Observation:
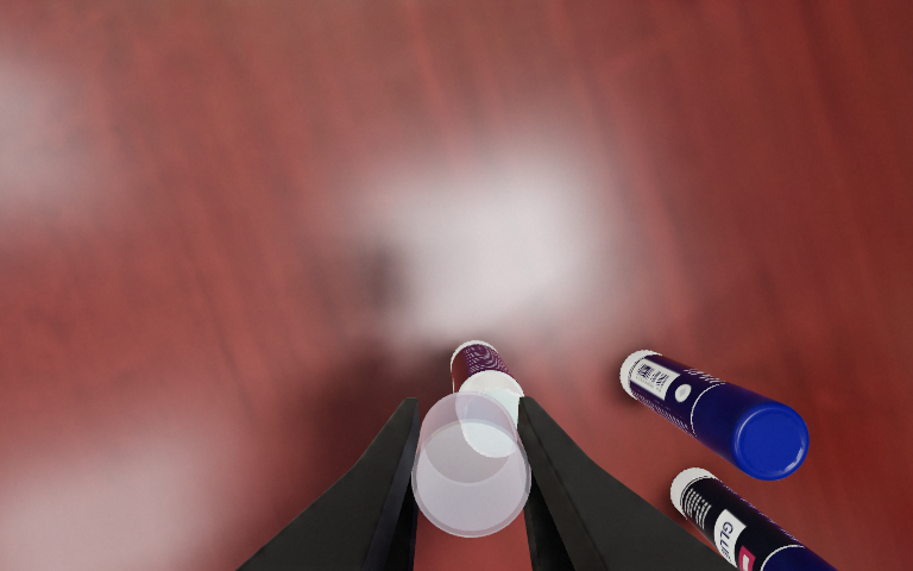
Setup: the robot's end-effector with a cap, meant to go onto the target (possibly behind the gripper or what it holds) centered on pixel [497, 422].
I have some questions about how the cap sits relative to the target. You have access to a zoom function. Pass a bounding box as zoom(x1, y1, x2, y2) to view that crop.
zoom(360, 310, 600, 550)
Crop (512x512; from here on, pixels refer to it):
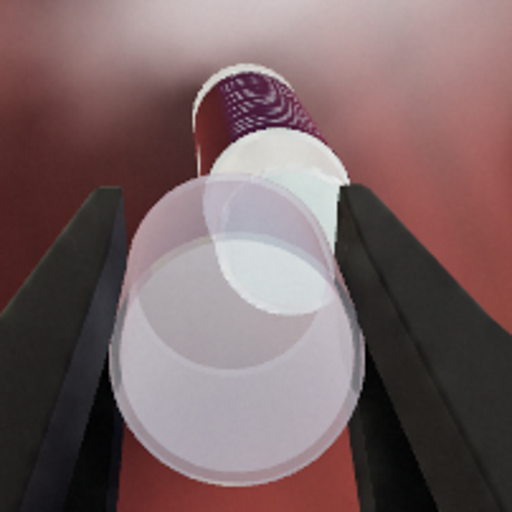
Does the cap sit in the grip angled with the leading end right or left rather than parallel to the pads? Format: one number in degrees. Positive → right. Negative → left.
0
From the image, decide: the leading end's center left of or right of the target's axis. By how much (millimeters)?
9.1 mm left
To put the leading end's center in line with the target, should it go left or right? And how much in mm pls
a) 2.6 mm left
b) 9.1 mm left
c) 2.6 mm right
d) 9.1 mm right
d
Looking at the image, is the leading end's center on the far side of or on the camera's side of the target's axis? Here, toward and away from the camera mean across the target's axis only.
Camera's side
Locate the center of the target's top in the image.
x=291, y=240
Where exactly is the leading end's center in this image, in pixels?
x=230, y=274
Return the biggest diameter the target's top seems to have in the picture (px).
154
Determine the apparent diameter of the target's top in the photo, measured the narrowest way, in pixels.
149
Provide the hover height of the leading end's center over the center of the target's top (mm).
26.0
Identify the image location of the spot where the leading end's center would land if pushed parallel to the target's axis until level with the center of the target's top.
x=219, y=211
